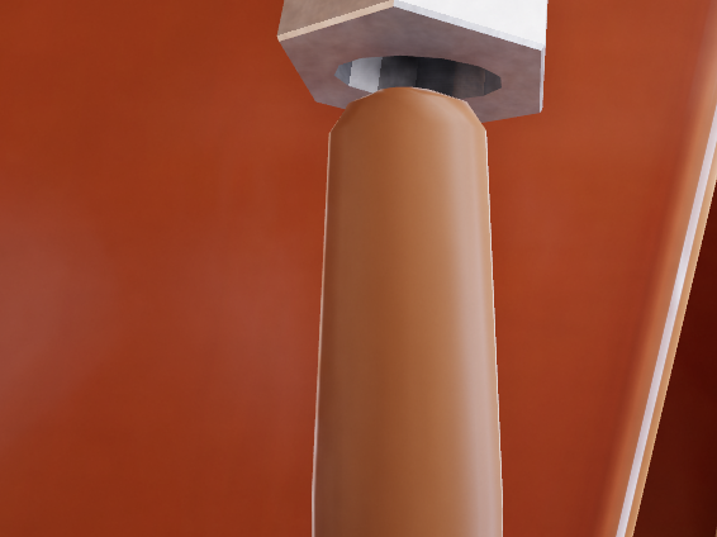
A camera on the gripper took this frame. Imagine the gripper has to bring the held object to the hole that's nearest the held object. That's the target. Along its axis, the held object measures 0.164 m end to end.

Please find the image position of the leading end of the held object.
[406, 96]
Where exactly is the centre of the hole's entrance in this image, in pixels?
[415, 78]
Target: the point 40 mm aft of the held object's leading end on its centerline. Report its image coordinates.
[404, 506]
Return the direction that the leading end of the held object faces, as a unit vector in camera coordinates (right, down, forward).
[0.01, -0.98, 0.20]
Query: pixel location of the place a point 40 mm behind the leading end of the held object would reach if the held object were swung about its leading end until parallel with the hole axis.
[352, 522]
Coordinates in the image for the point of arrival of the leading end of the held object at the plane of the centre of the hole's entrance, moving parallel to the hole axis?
[410, 64]
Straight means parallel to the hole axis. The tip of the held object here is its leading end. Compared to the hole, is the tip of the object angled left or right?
Left.
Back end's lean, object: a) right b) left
a
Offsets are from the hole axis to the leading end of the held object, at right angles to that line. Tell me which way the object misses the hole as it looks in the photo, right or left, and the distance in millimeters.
Left, 1 millimeter
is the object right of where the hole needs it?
no
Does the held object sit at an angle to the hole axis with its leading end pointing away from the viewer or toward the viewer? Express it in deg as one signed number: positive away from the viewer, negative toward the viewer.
-12.0
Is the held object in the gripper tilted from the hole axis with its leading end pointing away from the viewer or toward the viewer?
toward
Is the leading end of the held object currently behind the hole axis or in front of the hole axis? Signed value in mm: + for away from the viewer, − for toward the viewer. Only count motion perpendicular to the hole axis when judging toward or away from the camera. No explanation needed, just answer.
-3
